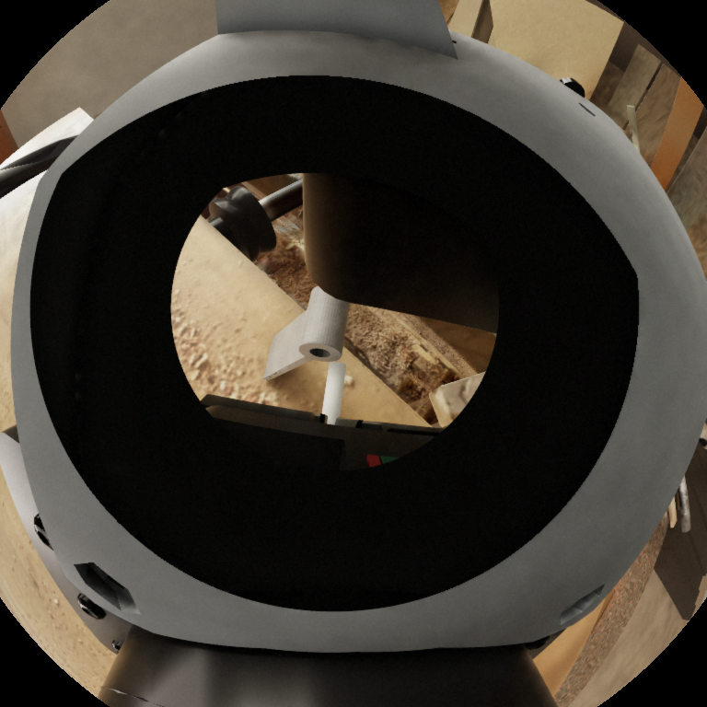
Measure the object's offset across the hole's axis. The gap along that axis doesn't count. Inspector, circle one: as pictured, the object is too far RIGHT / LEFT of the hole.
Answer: Right
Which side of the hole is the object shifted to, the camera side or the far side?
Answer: The far side, 3.7 mm.
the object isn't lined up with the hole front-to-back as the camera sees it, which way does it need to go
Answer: forward, toward the camera
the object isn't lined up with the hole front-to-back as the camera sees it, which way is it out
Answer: back, away from the camera
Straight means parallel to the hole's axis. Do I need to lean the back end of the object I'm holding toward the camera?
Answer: Yes.
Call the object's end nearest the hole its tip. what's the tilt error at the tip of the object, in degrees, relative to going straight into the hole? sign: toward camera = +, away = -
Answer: +5°
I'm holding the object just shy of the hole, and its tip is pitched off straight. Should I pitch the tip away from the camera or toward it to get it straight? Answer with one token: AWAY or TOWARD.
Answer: AWAY
